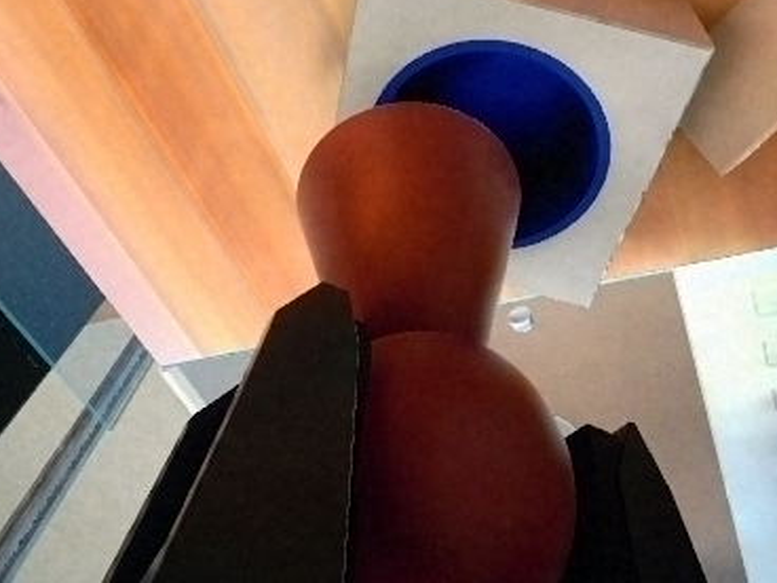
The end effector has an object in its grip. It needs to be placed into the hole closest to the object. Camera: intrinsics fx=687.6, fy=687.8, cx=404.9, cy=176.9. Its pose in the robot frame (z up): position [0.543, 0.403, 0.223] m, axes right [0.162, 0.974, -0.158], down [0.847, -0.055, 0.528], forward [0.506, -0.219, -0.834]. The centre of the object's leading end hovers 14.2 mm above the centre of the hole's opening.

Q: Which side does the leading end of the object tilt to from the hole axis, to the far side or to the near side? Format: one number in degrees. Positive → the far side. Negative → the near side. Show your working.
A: If it were straight, the object would be seen about 35° from end-on
It's seen about 34° from end-on
Its rear end leans 35 - 34 = 1° to the near side, so its leading end points to the far side
Answer: 1
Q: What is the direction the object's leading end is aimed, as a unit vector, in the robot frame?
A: [-0.02, -0.19, -0.98]
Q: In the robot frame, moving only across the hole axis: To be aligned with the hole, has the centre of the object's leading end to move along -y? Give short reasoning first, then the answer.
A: Move right ≈ 12.1 mm, along [0.29, 0.96, 0.00]
Move to the far side ≈ -3.8 mm, along [0.96, -0.29, 0.00]
y: 12.1 × 0.96 + -3.8 × -0.29 = 12.7 mm
Answer: No
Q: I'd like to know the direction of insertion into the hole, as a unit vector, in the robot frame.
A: [0.00, 0.00, -1.00]
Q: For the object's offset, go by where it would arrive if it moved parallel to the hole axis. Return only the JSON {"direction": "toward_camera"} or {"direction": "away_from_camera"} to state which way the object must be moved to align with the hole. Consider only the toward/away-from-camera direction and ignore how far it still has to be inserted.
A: {"direction": "toward_camera"}
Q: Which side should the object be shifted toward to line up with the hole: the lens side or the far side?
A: the lens side
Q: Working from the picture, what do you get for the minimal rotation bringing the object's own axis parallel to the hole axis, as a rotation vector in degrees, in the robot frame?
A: [11, -1, 0]
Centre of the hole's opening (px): (485,154)
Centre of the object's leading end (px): (408,199)
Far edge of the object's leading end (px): (394,284)
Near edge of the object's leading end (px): (424,99)
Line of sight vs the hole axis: 30°
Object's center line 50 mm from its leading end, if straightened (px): (341,441)
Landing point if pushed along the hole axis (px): (419,159)
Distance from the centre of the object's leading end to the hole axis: 12.6 mm
